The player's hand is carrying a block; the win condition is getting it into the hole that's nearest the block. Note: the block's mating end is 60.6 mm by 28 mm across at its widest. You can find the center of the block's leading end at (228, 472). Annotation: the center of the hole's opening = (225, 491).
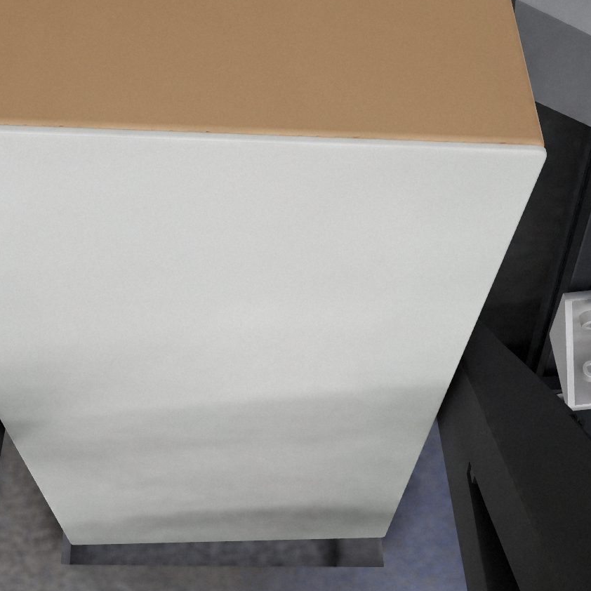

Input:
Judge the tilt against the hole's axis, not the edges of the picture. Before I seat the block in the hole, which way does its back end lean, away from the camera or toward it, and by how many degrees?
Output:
Toward the camera, by 3 degrees.
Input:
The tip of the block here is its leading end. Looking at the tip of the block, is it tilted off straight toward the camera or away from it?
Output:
Away
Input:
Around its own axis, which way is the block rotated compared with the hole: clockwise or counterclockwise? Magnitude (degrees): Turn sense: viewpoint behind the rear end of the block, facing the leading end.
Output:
0 degrees
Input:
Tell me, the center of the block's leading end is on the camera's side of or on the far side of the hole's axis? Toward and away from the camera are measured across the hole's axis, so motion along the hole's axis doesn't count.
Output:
Far side
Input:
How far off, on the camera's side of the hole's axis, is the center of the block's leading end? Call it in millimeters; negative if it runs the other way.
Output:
-2
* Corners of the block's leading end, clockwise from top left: (80, 411), (371, 406), (384, 537), (70, 545)
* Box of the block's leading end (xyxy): [70, 406, 384, 545]
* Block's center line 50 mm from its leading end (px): (227, 349)
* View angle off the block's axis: 22 degrees
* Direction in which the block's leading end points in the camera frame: [-0.04, 0.48, 0.88]
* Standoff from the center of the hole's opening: 6 mm
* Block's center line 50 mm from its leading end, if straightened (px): (268, 346)
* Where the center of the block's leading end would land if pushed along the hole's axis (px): (224, 483)
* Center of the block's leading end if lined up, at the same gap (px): (229, 481)
